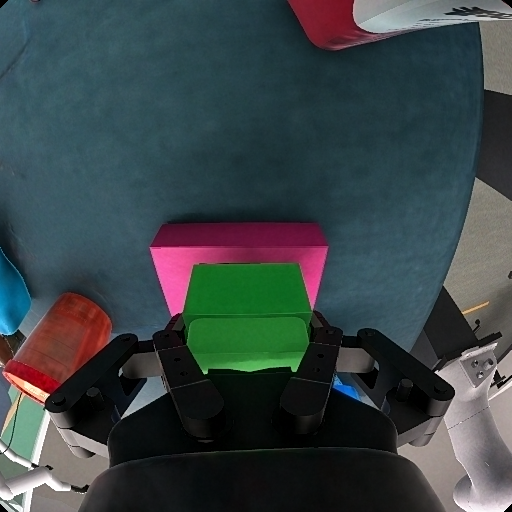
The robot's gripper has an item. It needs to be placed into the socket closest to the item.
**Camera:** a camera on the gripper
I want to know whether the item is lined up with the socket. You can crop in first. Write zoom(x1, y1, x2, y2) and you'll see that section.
zoom(120, 180, 390, 450)
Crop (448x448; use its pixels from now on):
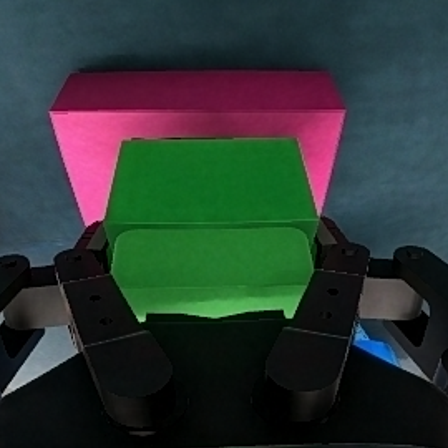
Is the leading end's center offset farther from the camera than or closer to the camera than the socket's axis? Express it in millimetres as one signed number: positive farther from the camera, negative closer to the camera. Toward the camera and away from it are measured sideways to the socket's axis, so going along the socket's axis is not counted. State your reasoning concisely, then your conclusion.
Leading end at [210, 199], socket at [210, 193]
Gap along the axis ≈ 24.0 mm
Pushed straight in, it lands at [210, 158]
Its miss has a component of 34.0 px closer to the camera
Scale that way ≈ 1.56 px/mm
Offset = 34.0 / 1.56 = 21.8 mm
Answer: -21.8
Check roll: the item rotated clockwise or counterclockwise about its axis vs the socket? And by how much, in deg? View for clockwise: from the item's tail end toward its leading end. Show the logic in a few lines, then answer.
Across its leading end, its midline runs from [132, 199] to [287, 197]
Matched to the socket, that would run from [132, 199] to [287, 197]
So it's rolled about 0°
Answer: 0°
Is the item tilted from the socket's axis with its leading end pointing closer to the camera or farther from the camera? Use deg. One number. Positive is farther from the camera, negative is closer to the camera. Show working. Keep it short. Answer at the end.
If it were straight, the item would be seen about 47° from end-on
It's seen about 48° from end-on
Its tail end leans 48 - 47 = 1° farther from the camera, so its leading end points closer to the camera
Answer: -1
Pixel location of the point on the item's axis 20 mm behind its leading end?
[211, 239]
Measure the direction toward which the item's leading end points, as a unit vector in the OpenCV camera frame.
[-0.04, -0.61, 0.79]
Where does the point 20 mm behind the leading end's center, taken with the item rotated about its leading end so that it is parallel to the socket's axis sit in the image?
[210, 239]
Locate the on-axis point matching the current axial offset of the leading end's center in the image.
[210, 232]
